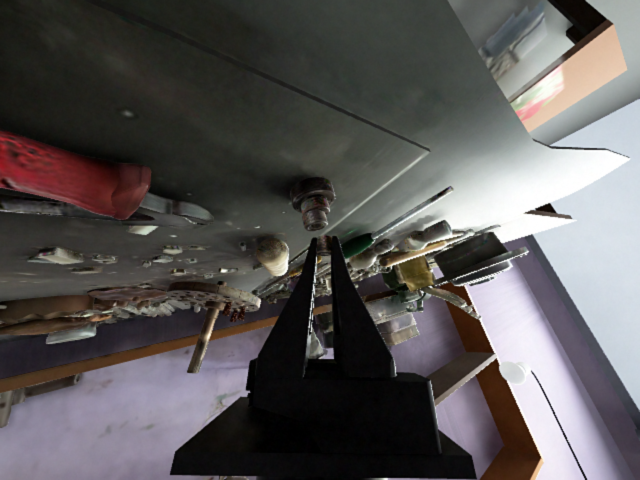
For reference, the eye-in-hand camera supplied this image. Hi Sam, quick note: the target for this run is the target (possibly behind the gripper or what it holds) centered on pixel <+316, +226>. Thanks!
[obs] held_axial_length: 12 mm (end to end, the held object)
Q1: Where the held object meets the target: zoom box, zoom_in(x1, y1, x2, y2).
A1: zoom_in(260, 190, 360, 290)
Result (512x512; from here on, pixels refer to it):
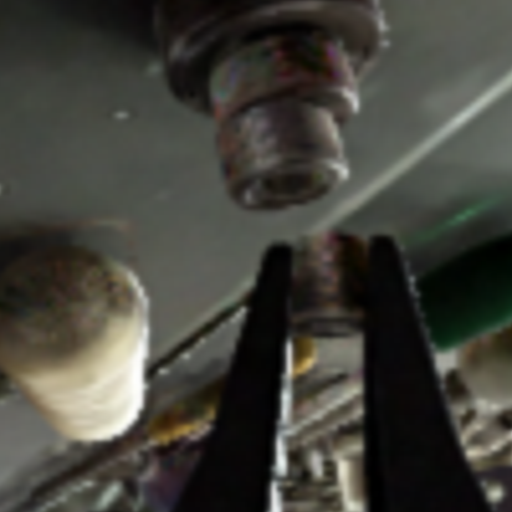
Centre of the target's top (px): [287, 189]
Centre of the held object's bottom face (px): [330, 243]
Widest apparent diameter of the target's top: 122 px
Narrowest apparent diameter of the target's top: 47 px
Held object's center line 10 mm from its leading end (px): [329, 314]
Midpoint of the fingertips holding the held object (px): [330, 255]
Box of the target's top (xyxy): [227, 161, 346, 214]
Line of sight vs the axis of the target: 68 degrees
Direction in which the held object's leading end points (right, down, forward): [0.02, -0.95, 0.30]
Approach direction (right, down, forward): [-0.22, -0.92, 0.32]
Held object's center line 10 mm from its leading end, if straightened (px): [347, 312]
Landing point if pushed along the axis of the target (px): [321, 207]

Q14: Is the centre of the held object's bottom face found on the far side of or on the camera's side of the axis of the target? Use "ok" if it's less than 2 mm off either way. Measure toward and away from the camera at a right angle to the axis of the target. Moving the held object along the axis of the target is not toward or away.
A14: Far side
